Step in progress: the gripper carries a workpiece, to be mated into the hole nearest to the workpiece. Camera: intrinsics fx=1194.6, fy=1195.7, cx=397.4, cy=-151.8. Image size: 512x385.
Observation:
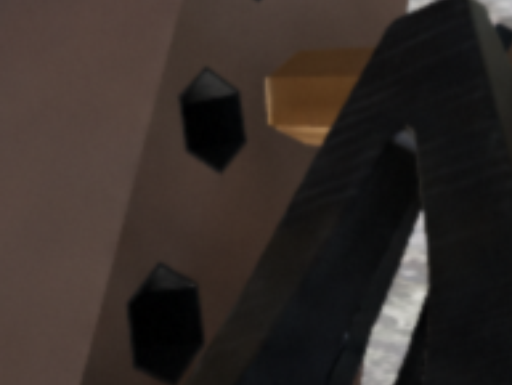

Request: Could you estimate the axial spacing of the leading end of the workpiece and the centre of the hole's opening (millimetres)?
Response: 9.2 mm
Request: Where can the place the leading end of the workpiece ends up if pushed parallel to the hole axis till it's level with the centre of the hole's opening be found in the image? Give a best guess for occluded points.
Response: (237, 109)
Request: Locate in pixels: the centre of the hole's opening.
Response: (213, 119)
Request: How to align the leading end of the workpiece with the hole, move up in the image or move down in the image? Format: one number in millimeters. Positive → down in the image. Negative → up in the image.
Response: +0.6
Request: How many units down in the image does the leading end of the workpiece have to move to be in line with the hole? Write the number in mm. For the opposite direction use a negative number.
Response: +0.6
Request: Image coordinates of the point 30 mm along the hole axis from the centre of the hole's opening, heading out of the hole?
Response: (420, 75)
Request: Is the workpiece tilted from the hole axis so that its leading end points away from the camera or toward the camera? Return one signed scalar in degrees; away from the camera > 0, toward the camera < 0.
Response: +20.7
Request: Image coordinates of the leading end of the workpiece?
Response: (295, 97)
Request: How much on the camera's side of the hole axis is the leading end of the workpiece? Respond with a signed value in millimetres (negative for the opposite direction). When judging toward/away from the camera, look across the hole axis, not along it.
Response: -4.9
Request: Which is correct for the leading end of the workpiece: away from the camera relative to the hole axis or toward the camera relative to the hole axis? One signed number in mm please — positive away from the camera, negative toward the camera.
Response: +4.9
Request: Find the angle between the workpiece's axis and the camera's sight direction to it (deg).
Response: 33.6 deg
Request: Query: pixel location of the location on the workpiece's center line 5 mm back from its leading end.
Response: (318, 97)
